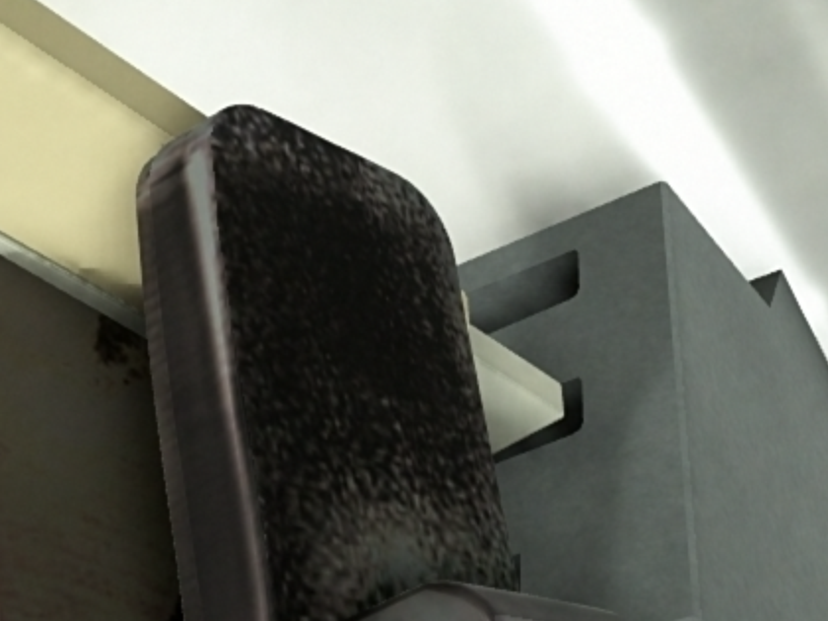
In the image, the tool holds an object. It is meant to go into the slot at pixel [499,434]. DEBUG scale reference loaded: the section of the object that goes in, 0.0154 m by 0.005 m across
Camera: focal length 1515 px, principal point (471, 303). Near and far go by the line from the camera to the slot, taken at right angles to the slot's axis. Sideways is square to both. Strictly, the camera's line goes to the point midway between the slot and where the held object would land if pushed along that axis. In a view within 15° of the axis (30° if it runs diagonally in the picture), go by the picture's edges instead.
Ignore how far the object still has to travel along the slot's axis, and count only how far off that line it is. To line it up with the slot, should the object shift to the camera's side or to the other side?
the other side
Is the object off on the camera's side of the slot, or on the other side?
the camera's side
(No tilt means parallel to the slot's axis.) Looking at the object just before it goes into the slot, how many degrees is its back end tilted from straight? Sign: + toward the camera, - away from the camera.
-3.9°
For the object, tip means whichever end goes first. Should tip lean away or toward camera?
away
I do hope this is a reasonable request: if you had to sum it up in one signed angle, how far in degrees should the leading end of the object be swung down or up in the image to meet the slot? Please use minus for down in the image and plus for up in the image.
-7.4°
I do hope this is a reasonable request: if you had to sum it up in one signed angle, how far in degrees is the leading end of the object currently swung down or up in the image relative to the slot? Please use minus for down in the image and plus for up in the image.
+7.4°
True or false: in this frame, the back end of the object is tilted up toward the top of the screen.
False
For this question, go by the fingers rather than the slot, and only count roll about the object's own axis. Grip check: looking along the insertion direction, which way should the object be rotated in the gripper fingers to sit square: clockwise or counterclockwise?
Clockwise
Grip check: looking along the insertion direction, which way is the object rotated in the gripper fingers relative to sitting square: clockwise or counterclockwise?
Counterclockwise
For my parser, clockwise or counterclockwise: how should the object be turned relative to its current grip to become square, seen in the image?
clockwise
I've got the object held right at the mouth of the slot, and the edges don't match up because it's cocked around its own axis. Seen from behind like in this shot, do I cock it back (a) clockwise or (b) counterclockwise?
a
